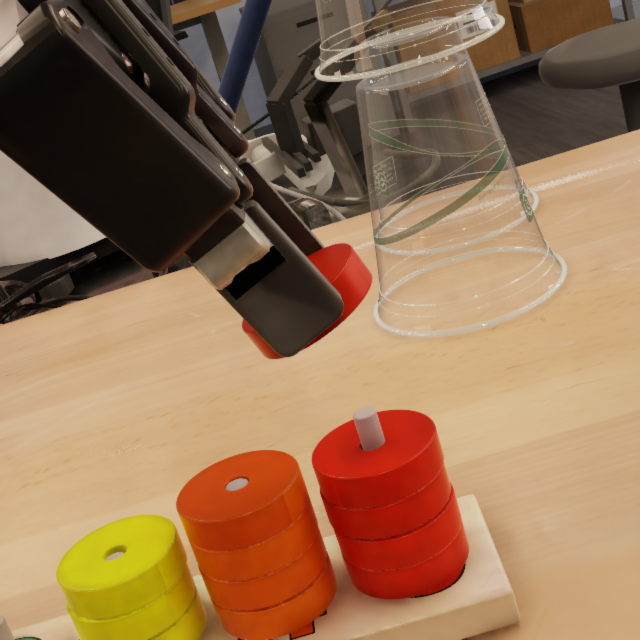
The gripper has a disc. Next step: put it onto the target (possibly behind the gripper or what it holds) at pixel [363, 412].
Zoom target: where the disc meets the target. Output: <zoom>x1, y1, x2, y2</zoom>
<zoom>170, 200, 430, 460</zoom>
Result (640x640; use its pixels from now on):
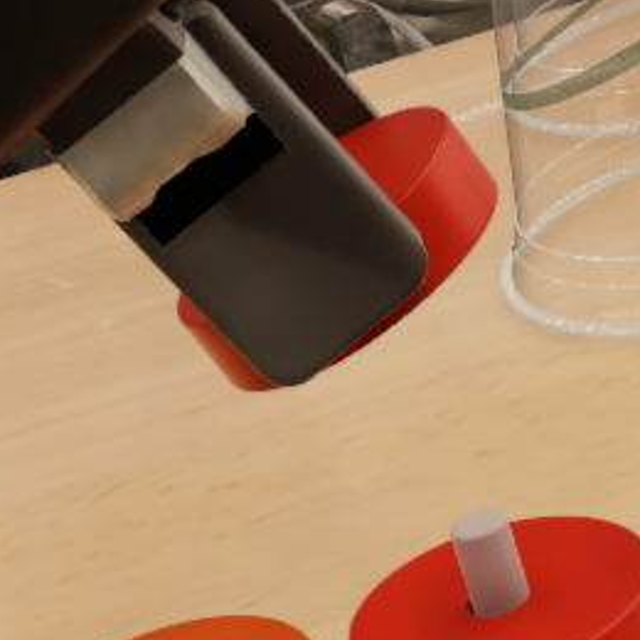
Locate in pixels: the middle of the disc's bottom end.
(363, 282)
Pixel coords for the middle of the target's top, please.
(476, 522)
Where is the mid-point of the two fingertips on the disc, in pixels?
(349, 265)
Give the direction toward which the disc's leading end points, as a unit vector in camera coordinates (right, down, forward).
[0.58, 0.75, 0.31]
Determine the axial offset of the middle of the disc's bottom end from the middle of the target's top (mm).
32.1 mm
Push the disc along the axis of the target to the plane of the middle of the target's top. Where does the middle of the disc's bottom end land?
(443, 531)
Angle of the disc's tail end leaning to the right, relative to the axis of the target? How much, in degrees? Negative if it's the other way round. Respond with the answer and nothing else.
-19
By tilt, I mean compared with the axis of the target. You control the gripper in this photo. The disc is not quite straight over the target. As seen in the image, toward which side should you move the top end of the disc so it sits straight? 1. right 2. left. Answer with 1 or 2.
1
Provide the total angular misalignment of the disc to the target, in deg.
19°
